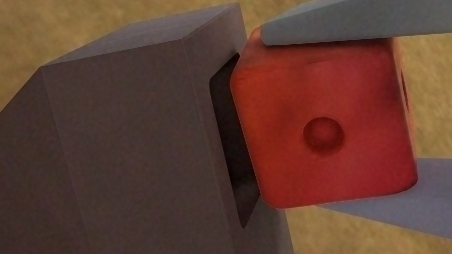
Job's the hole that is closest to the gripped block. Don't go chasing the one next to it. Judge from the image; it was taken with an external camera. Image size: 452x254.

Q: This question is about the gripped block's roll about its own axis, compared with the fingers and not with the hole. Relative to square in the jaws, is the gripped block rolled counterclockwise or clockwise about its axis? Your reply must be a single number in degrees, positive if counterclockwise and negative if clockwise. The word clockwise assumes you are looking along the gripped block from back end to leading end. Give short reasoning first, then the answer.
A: Across its leading end, its midline runs from (238, 50) to (273, 177)
Square in the fingers, that would run from (239, 47) to (272, 180)
So it's rolled about 6° counterclockwise
=> 6
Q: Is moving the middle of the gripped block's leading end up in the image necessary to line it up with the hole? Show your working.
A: Leading end at (256, 115), hole at (240, 135)
Gap along the axis ≈ 4.7 mm
Pushed straight in, it lands at (236, 118)
Its miss has a component of 17.0 px up in the image
Scale that way ≈ 4.28 px/mm
Offset = 17.0 / 4.28 = 4.0 mm
=> No
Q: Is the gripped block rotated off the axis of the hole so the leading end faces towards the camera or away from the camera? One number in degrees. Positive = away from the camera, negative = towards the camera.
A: 1
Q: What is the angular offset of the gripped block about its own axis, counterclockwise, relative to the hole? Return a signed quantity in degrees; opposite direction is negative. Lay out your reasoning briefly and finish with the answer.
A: Across its leading end, its midline runs from (238, 50) to (273, 177)
Matched to the hole, that would run from (240, 46) to (271, 182)
So it's rolled about 10° counterclockwise
=> 10
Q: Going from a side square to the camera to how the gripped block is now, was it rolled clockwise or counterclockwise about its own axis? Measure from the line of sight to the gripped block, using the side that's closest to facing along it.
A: Counterclockwise
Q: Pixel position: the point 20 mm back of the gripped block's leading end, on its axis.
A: (342, 101)
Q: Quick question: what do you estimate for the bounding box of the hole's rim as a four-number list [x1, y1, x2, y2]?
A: [207, 50, 267, 233]
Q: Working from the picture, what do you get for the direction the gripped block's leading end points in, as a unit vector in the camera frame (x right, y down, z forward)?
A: [-0.94, 0.16, 0.29]
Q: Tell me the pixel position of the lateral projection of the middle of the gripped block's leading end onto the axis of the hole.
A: (260, 132)
